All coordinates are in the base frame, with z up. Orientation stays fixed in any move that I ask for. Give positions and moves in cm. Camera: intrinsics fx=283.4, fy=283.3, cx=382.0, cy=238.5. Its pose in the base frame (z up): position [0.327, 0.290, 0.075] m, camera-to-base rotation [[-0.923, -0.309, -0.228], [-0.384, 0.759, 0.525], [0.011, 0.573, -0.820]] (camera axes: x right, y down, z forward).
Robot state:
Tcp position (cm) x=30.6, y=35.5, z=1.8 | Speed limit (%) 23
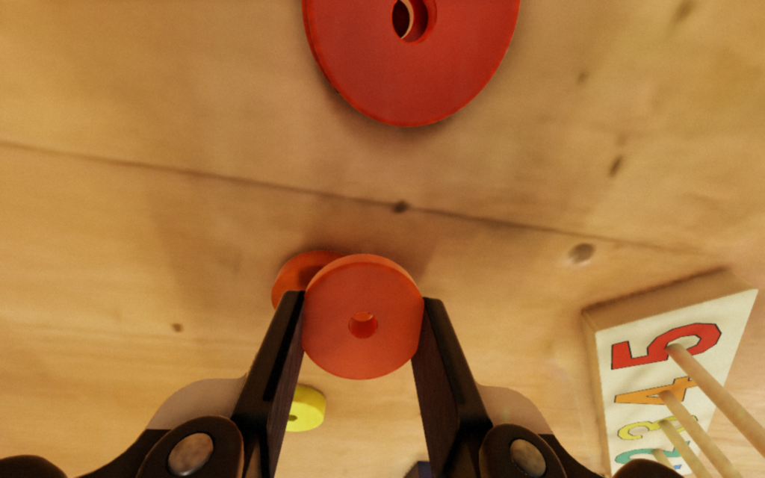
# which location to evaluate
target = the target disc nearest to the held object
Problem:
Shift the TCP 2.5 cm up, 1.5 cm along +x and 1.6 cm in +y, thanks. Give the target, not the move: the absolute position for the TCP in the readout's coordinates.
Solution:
x=32.1, y=37.1, z=4.3
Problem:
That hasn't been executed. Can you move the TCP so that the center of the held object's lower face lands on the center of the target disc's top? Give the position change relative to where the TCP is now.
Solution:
x=1.0, y=1.7, z=-1.3
